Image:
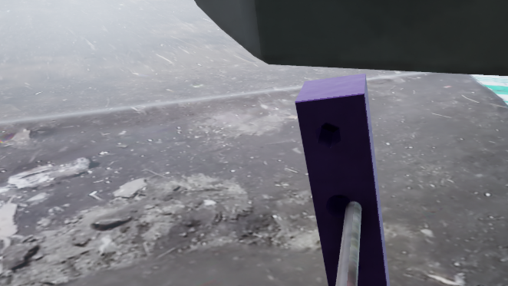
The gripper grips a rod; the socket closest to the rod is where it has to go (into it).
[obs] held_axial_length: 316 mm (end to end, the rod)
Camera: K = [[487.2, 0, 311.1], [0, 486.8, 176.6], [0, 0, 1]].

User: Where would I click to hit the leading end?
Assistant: [353, 206]
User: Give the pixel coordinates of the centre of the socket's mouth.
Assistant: [339, 206]
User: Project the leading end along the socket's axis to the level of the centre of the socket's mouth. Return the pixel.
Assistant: [353, 206]
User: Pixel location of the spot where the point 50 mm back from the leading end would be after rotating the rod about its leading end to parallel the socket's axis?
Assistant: [348, 271]
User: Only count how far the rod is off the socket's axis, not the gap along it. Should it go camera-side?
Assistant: No.
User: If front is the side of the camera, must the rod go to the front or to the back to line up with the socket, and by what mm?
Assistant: To the back, 1 mm.
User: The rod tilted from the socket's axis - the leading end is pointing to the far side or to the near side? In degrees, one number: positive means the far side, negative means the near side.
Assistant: 4
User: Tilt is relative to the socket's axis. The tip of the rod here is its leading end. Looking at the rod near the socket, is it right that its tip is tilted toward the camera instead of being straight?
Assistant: No
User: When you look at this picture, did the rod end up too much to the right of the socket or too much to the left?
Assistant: right
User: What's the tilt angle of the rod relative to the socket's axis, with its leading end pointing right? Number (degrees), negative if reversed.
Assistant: 0
